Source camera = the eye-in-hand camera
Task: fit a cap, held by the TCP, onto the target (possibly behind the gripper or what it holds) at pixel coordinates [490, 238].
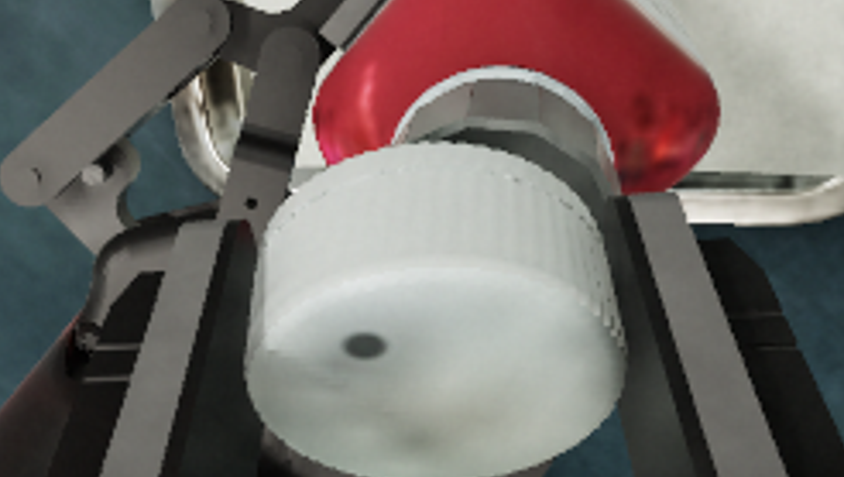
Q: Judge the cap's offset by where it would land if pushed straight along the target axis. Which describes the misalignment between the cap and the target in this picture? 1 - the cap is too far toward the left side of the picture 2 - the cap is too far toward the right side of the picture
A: 1
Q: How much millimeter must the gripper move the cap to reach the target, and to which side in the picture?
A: 6.8 mm to the right
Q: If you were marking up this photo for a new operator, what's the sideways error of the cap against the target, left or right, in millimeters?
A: Left, 6.8 mm
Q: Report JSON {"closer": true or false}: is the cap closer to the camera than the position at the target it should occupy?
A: {"closer": true}
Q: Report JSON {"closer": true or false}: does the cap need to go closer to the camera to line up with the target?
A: {"closer": false}
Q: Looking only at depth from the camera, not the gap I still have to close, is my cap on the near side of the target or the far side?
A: It's on the near side.
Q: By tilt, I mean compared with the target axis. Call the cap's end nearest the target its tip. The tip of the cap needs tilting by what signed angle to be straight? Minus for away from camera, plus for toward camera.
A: -15.9°
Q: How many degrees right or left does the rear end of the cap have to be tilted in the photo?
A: 11.8° left.
